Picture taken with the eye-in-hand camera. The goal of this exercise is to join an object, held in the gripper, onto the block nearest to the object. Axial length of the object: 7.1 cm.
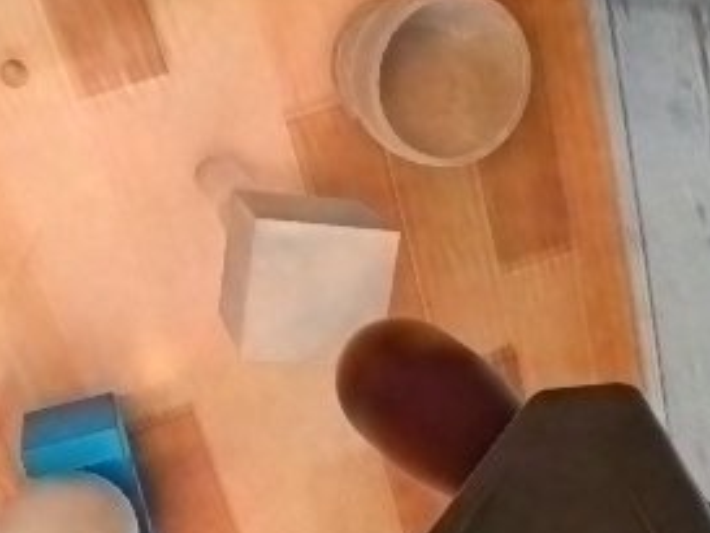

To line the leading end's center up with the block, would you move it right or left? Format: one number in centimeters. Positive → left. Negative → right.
-0.16
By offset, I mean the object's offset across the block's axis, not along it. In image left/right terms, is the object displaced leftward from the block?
Yes
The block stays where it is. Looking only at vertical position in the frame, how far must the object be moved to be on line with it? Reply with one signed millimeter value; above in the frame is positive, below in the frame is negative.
-3.2 mm
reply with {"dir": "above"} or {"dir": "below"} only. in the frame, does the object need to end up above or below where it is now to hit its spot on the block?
{"dir": "below"}
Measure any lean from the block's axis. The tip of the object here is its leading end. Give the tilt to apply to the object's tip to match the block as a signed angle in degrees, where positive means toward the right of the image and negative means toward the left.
+4°
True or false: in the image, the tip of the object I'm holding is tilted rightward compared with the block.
False
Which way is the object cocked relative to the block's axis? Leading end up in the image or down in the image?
down
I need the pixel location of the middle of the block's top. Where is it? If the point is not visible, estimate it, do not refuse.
[320, 295]
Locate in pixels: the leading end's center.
[384, 368]
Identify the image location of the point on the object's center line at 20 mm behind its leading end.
[438, 412]
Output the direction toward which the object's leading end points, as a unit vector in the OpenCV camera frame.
[-0.33, -0.30, 0.90]
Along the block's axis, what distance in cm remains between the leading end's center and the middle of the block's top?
4.83 cm
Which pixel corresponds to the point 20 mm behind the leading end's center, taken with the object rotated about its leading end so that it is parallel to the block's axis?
[428, 421]
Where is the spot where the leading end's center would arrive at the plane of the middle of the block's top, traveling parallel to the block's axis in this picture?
[312, 280]
